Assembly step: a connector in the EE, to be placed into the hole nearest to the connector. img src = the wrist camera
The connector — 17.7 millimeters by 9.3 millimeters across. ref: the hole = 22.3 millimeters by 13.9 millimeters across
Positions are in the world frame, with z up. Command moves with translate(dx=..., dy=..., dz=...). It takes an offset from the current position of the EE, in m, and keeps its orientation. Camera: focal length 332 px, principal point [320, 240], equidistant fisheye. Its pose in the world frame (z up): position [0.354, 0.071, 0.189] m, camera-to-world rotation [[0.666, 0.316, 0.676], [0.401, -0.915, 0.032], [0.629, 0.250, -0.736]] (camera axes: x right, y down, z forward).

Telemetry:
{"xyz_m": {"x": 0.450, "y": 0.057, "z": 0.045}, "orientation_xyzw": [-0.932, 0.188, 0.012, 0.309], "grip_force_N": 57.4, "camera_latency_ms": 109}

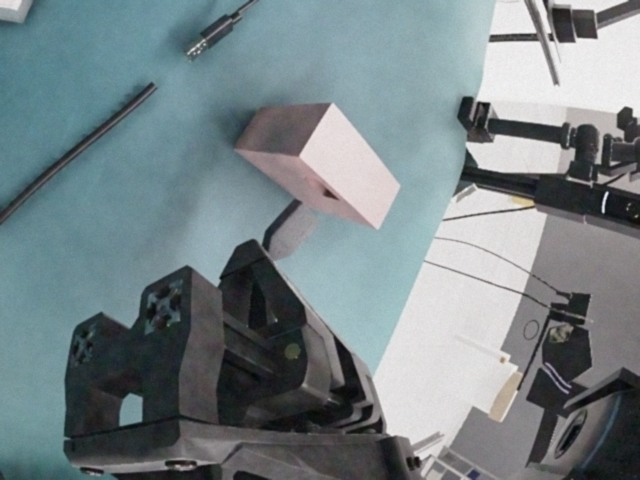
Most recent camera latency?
109 ms
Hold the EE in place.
translate(dx=0.000, dy=0.000, dz=0.000)
